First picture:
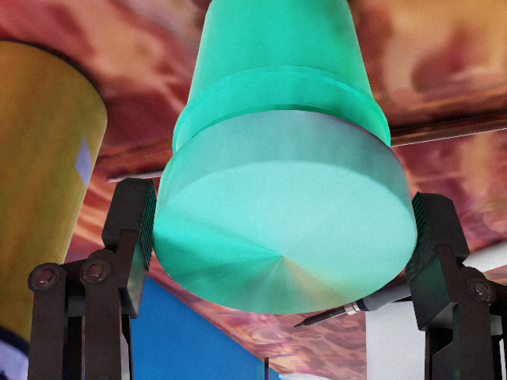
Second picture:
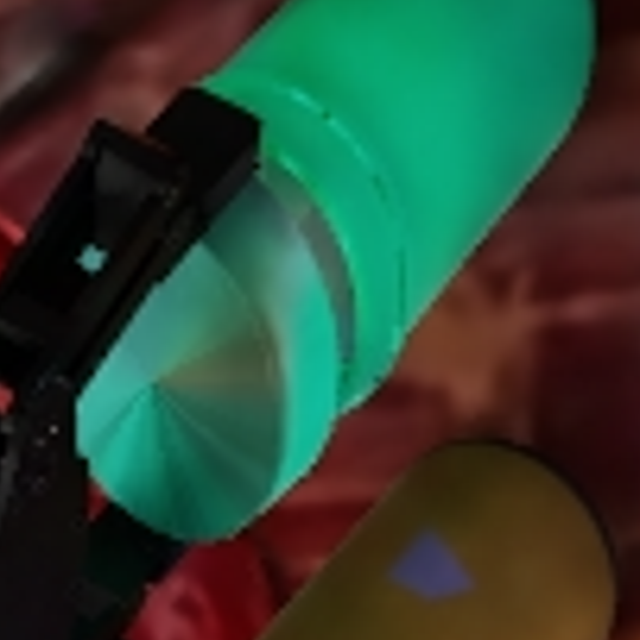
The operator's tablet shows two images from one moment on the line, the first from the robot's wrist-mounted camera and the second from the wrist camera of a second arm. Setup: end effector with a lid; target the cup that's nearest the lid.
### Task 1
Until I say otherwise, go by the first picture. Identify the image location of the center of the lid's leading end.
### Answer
(281, 207)
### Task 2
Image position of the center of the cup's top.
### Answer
(280, 183)
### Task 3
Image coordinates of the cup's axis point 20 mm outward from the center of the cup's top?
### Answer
(281, 243)
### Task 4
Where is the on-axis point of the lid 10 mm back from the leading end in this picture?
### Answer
(282, 237)
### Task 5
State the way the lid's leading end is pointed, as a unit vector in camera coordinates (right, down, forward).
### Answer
[0.02, -0.74, 0.67]
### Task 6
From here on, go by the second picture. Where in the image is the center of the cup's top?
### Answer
(239, 294)
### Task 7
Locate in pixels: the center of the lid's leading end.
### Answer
(207, 327)
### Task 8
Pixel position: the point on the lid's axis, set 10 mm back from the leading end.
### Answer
(171, 362)
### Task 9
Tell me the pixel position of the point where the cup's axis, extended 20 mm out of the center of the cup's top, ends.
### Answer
(174, 369)
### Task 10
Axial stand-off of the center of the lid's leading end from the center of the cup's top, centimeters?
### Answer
0.9 cm
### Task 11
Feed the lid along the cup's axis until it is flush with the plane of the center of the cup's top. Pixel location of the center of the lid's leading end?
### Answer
(236, 293)
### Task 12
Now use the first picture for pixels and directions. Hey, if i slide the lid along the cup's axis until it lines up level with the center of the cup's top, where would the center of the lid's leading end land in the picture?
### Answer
(280, 181)
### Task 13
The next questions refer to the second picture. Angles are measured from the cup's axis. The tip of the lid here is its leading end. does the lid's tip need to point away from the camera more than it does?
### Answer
yes
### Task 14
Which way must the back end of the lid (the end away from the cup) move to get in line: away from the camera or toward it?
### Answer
Toward it
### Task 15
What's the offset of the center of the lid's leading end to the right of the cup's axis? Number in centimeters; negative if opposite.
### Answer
-0.1
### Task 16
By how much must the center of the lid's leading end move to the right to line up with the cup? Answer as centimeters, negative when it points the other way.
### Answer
0.1
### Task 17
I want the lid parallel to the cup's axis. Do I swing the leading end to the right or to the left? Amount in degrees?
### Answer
4° left
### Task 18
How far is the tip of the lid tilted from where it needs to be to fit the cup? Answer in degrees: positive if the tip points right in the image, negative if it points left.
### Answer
+4°
